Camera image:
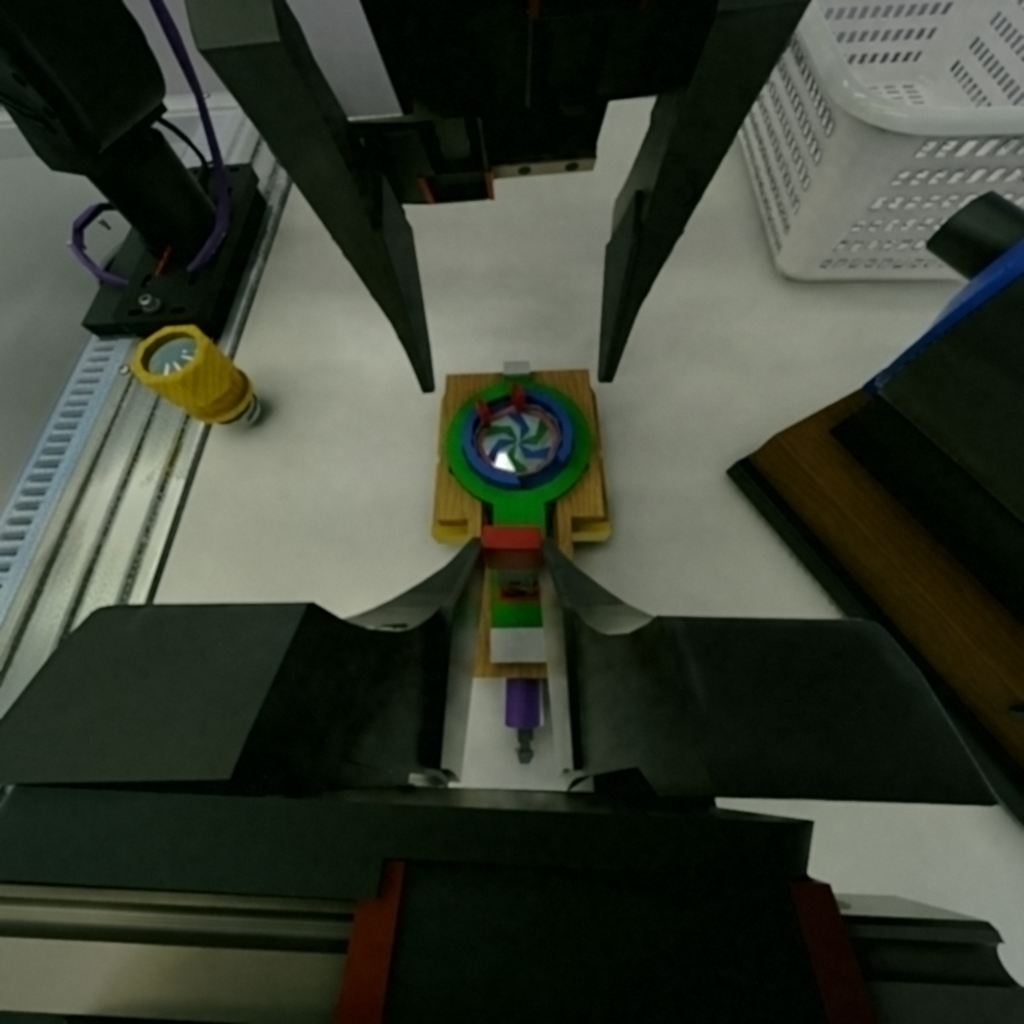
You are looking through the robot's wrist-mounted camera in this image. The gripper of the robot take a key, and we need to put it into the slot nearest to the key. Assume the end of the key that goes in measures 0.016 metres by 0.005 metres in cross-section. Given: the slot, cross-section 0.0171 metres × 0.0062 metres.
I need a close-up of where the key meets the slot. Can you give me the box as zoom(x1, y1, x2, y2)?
zoom(460, 510, 560, 610)
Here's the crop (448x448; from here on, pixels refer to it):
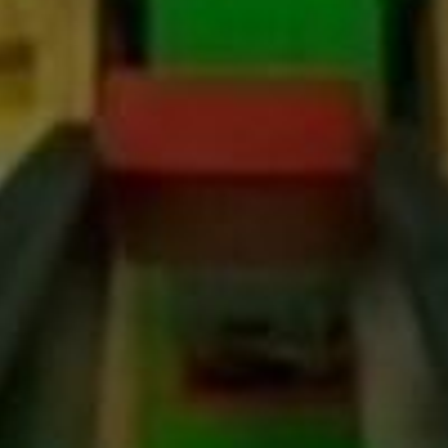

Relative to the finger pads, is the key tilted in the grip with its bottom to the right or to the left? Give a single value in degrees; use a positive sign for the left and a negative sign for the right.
0

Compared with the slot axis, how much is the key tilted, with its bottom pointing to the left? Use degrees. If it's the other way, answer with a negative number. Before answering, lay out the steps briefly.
Bottom at (245, 336)
50 mm back along its center line: (234, 130)
If it were straight, that would be at (222, 232)
The difference has a component of 11.1 px to the right
At about 12.24 px/mm, that's 11.1 / 12.24 = 0.9 mm
Its top leans asin(0.9 / 50) = 1° that way, so its bottom points to the left
So: 1

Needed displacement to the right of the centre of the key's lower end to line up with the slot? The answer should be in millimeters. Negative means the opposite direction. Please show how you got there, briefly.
Bottom at (245, 336), slot at (270, 359)
Gap along the axis ≈ 4.6 mm
Pushed straight in, it lands at (247, 343)
Its miss has a component of 22.8 px to the left
Scale that way ≈ 9.02 px/mm
Offset = 22.8 / 9.02 = 2.5 mm
So: 2.5

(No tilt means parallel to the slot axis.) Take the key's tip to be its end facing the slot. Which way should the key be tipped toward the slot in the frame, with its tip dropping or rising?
rising

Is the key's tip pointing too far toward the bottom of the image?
Yes

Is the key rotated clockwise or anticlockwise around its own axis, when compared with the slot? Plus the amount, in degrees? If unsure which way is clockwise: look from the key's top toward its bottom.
2° clockwise

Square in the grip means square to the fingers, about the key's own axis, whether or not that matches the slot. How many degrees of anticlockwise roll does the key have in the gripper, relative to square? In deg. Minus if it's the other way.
0

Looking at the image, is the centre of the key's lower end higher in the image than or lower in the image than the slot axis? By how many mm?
1.7 mm higher
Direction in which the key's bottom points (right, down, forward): [0.03, 0.51, 0.86]
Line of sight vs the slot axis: 9°
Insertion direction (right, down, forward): [0.05, 0.35, 0.93]
